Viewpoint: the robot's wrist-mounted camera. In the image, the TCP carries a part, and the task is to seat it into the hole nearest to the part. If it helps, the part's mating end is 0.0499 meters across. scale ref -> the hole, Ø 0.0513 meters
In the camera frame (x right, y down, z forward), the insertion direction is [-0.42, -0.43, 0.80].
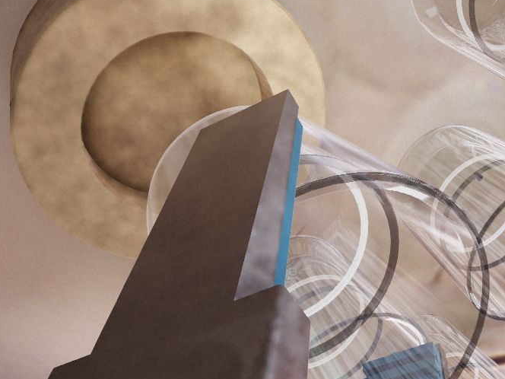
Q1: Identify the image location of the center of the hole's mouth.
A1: (185, 128)
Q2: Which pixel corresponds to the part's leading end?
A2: (246, 197)
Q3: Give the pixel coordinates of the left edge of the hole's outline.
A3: (82, 145)
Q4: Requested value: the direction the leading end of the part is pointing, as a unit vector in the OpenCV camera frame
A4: [-0.39, -0.37, 0.85]
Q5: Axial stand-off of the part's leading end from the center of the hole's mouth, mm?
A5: 24.6 mm
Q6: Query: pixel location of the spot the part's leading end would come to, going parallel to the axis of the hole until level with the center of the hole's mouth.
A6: (219, 158)
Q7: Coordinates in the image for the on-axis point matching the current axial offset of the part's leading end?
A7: (208, 165)
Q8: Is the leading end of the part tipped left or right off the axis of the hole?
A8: right
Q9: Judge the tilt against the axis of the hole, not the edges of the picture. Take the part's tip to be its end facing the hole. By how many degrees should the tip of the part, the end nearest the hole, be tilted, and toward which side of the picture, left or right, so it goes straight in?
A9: 2° to the left
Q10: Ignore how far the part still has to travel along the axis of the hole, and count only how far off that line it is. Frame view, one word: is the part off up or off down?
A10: down
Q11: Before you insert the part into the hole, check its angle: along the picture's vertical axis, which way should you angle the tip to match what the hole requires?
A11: Up
